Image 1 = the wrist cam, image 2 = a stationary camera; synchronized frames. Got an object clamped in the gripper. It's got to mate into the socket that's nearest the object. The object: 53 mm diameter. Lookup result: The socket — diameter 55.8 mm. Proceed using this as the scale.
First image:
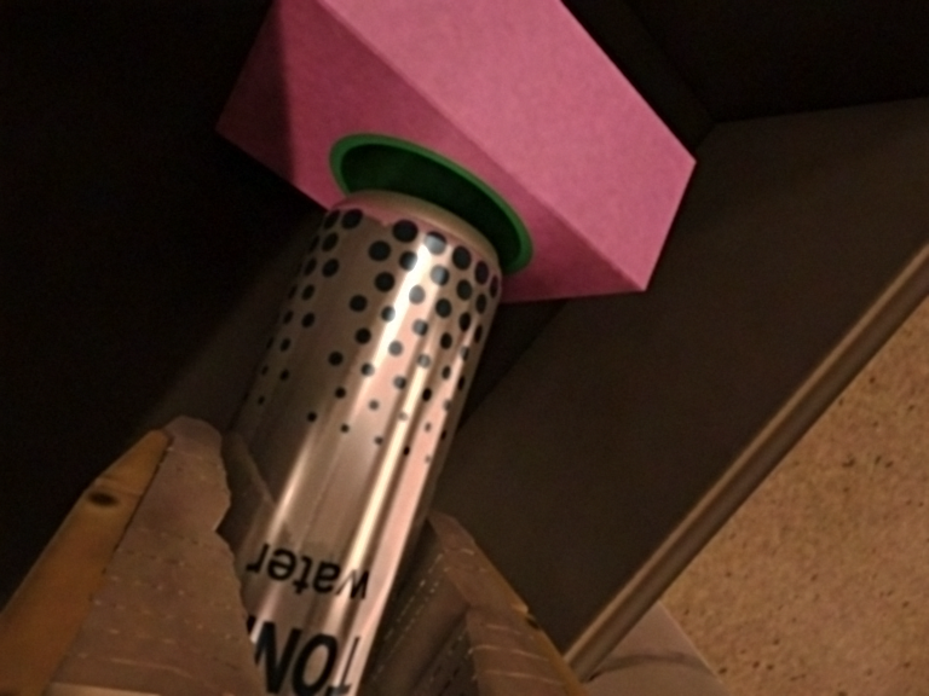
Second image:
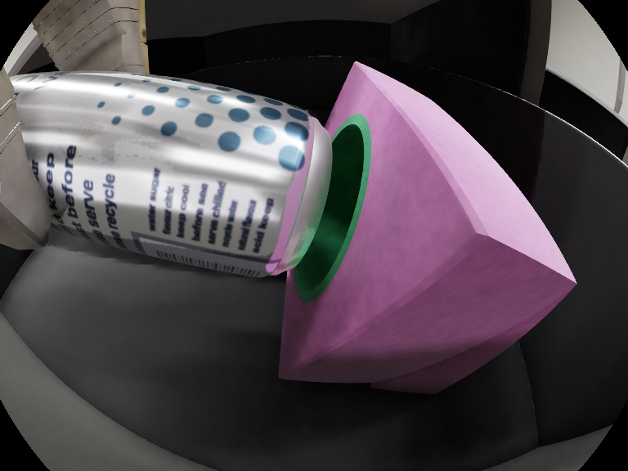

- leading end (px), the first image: (420, 236)
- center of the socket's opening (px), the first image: (429, 214)
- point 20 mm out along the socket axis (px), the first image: (398, 274)
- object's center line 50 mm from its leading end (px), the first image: (355, 404)
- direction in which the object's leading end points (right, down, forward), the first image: [0.32, -0.92, 0.24]
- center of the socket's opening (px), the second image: (322, 205)
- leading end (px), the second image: (301, 198)
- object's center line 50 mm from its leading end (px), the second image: (148, 163)
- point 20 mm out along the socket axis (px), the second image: (263, 188)
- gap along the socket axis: 7.4 mm
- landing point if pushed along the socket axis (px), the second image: (323, 204)
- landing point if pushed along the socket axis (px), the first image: (432, 215)
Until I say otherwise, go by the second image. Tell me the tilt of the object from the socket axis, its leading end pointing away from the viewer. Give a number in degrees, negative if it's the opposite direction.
6
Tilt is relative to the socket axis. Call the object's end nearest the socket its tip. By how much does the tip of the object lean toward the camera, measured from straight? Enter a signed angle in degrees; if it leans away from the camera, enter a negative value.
-6°
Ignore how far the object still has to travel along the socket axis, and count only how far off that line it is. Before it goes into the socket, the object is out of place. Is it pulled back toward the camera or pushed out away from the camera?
Pulled back
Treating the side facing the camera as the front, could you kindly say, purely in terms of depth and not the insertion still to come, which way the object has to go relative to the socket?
Toward the back
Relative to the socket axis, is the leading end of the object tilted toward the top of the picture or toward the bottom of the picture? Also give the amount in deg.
up, 1 deg
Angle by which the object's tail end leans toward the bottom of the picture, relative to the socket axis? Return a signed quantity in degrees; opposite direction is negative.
1
